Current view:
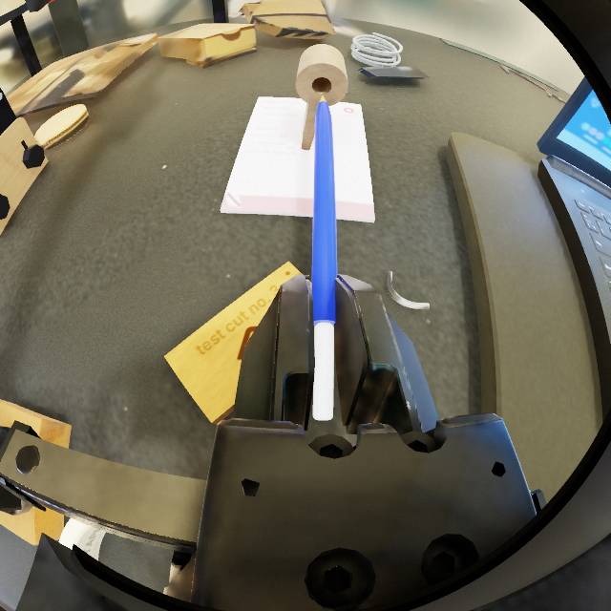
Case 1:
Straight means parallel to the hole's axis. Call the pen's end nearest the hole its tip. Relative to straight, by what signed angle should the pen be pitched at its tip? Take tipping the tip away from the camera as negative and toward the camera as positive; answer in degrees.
-6°

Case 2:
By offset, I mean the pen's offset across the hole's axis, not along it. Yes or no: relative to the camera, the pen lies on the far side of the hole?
Yes
